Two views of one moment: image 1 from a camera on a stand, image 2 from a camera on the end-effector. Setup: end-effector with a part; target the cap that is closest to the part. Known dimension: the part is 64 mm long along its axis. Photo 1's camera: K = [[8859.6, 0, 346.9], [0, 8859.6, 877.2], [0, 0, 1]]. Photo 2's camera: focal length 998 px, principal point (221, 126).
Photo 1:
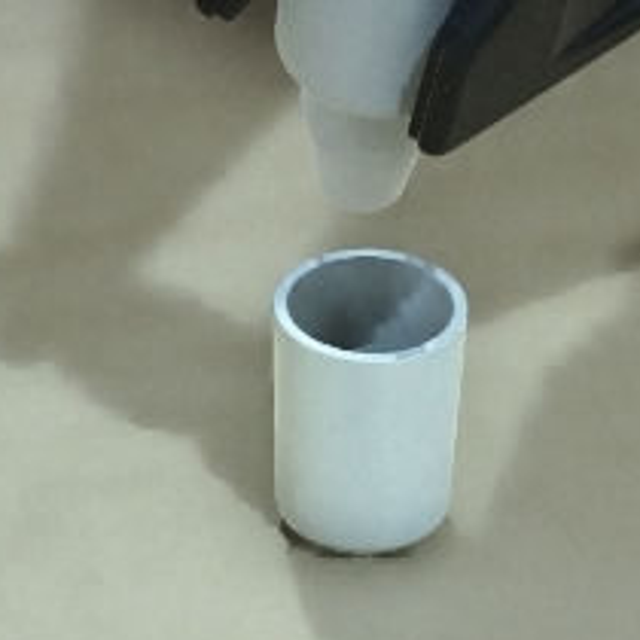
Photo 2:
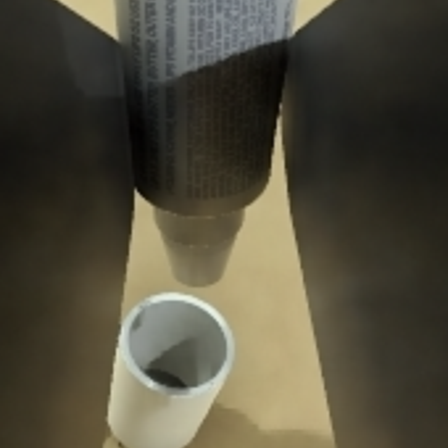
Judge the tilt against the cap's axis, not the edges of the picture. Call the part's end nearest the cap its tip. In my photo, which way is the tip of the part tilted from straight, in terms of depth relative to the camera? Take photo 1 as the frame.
Away from the camera
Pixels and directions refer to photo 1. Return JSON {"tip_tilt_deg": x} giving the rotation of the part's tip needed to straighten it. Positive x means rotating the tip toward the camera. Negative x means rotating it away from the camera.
{"tip_tilt_deg": 13.4}
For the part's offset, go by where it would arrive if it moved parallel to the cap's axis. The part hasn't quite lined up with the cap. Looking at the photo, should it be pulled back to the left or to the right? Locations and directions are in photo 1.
It should be pulled back to the right.
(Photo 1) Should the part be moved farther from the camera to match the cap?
Yes
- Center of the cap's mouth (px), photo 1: (370, 305)
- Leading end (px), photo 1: (358, 183)
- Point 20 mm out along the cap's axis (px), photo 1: (376, 87)
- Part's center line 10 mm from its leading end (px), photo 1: (371, 94)
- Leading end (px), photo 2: (197, 269)
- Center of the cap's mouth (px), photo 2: (178, 342)
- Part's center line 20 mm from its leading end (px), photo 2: (202, 141)
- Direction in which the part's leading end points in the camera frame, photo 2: [-0.04, 0.79, 0.61]
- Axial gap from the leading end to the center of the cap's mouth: 12.7 mm
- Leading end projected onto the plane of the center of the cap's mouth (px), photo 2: (176, 325)
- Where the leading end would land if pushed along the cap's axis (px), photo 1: (354, 321)
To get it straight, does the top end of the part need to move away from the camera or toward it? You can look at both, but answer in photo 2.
Toward
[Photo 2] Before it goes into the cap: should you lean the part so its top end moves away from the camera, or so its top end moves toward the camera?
toward
